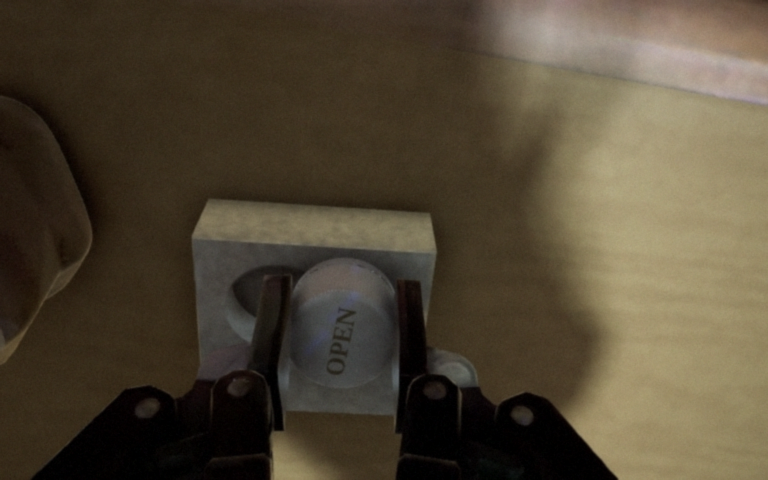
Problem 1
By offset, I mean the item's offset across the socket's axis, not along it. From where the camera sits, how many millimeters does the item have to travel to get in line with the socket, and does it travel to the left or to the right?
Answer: 19.3 mm, to the left

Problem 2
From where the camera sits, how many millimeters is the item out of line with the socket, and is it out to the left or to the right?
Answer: 19.3 mm, to the right

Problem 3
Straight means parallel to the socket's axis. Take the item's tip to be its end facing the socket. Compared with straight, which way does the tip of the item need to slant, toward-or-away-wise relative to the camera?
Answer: Toward the camera

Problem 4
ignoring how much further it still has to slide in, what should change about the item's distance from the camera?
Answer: make it farther

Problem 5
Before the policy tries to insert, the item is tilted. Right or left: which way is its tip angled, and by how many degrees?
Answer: Right, 1.5 degrees
